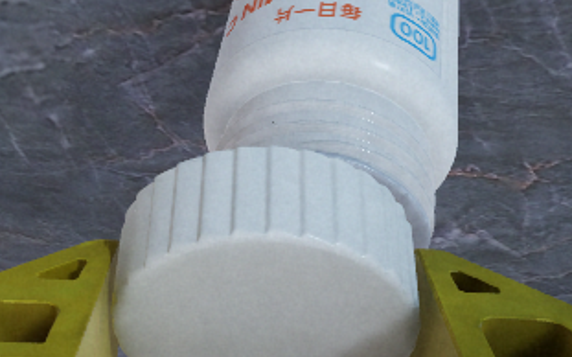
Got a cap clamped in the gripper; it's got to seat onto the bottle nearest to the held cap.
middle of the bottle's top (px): (314, 234)
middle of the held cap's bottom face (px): (265, 247)
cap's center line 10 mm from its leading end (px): (265, 304)
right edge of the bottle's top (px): (429, 253)
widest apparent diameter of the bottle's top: 229 px
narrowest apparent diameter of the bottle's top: 142 px
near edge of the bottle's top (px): (328, 157)
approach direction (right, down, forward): [0.17, -0.69, 0.70]
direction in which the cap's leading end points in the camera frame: [0.05, -0.69, 0.73]
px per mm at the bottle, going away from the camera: 4.0
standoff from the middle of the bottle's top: 11.1 mm
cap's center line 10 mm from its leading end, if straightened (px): (255, 304)
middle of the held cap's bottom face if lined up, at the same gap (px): (306, 292)
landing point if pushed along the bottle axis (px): (276, 189)
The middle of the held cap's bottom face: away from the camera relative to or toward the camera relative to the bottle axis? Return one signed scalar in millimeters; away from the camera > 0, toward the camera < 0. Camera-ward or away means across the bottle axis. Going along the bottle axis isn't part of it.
-9.3
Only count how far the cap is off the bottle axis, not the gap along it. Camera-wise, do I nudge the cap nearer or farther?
farther
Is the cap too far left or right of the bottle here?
left
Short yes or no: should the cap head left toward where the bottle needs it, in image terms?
No
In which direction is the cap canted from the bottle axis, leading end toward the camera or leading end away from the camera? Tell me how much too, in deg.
away, 2°
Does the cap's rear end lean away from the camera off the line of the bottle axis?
no
